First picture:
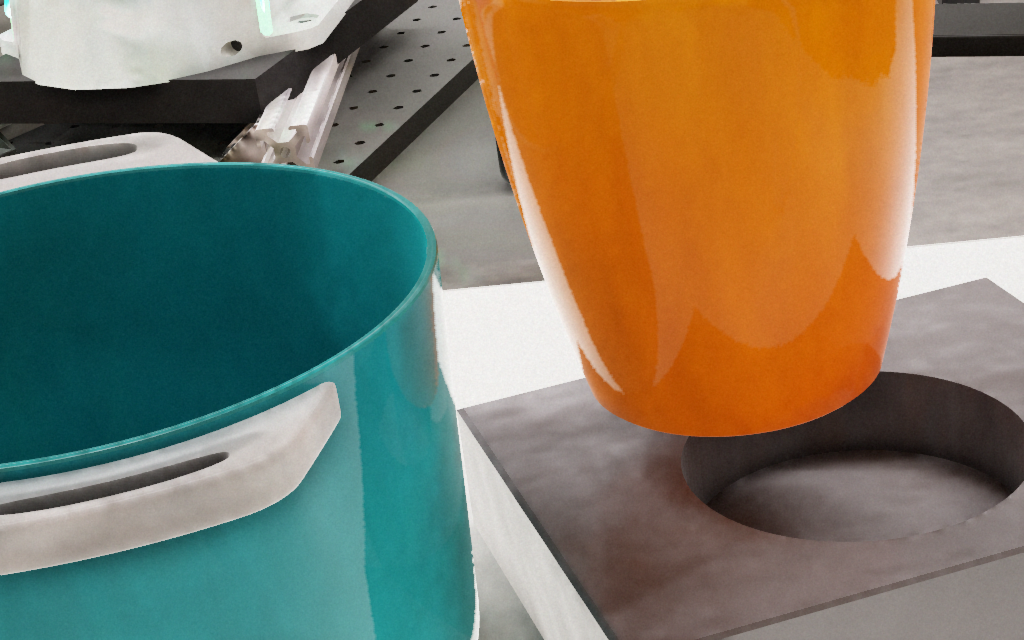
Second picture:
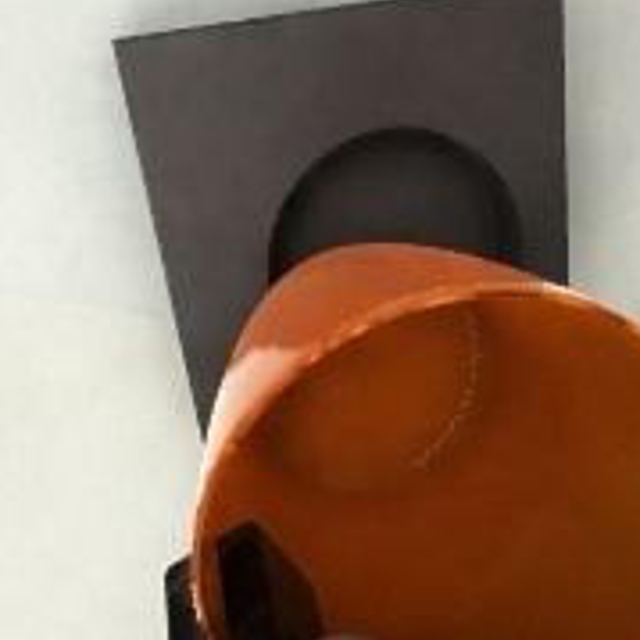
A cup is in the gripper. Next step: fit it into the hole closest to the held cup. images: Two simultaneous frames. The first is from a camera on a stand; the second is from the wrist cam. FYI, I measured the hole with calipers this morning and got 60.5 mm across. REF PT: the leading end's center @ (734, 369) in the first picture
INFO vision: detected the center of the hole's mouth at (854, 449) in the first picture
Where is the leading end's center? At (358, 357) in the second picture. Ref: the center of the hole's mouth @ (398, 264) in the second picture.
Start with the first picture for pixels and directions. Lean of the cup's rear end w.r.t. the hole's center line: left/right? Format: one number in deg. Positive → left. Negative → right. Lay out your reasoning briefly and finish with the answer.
Leading end at (734, 369)
50 mm back along its center line: (708, 100)
If it were straight, that would be at (712, 99)
The difference has a component of 3.6 px left
At about 6.08 px/mm, that's 3.6 / 6.08 = 0.6 mm
Its rear end leans asin(0.6 / 50) = 1° that way, so its leading end points right
Answer: 1
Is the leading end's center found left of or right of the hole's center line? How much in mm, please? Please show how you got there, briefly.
Leading end at (734, 369), hole at (854, 449)
Gap along the axis ≈ 13.6 mm
Pushed straight in, it lands at (740, 437)
Its miss has a component of 113.1 px left
Scale that way ≈ 5.73 px/mm
Offset = 113.1 / 5.73 = 19.7 mm
Answer: left, 19.7 mm
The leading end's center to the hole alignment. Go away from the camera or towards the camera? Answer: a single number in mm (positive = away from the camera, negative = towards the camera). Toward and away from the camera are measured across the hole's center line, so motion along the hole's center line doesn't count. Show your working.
The first picture: leading end at (734, 369), hole at (854, 449)
The second picture: leading end at (358, 357), hole at (398, 264)
Let g be the gap along the axis, d the offset away from the first picture's camera, and s the offset to the right in the first picture
s ≈ -19.7 mm
In the first picture it looks 15.0 mm out along the axis: 0.87 g + 0.48 d + 0.02 s = 15.0
In the second picture it looks 8.1 mm out along the axis: 0.34 g - 0.81 d - 0.47 s = 8.1
Solving: g = 13.7 mm, d = 7.2 mm
Answer: -7.2
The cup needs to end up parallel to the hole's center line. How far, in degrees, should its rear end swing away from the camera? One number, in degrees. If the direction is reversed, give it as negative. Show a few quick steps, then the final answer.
If it were straight, the cup would be seen about 64° from end-on
It's seen about 63° from end-on
Its rear end leans 64 - 63 = 1° towards the camera, so its leading end points away from the camera
Answer: 1
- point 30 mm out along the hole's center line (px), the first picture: (845, 293)
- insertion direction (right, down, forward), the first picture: [0.12, 0.90, 0.41]
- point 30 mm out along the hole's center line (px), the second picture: (434, 300)
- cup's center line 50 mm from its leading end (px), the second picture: (418, 460)
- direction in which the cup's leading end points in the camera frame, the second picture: [-0.18, -0.41, 0.89]
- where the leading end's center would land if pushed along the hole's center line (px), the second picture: (347, 338)
